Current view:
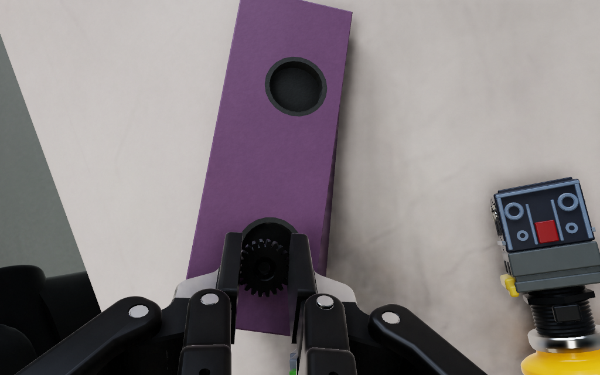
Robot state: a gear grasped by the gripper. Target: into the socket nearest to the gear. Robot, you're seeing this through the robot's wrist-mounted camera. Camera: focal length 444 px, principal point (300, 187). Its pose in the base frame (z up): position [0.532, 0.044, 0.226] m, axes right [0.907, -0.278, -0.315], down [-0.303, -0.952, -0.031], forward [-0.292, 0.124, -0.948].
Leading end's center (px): (263, 265)
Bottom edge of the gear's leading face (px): (263, 292)
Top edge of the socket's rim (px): (270, 222)
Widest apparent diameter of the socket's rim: 58 px
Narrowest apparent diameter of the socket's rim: 57 px
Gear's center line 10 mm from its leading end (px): (264, 268)
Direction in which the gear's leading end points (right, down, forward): [-0.11, 0.06, 0.99]
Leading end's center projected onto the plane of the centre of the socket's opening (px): (262, 265)
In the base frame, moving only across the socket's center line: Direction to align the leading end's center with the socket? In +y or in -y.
+y
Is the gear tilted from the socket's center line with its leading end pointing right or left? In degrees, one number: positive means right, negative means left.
3
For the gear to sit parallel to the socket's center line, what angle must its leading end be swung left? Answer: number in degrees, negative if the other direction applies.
3
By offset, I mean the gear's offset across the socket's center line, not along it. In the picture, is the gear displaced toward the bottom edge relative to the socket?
Yes
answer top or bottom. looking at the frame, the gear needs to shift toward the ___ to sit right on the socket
top
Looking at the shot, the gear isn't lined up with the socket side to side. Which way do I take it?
Right
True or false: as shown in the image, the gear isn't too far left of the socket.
False
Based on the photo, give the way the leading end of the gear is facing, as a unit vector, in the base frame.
[-0.41, 0.10, -0.91]
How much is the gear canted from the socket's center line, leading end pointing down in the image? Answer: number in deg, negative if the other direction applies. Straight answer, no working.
-7
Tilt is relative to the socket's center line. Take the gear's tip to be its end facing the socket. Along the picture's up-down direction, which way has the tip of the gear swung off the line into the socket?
Upward
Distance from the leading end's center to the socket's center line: 6.8 mm
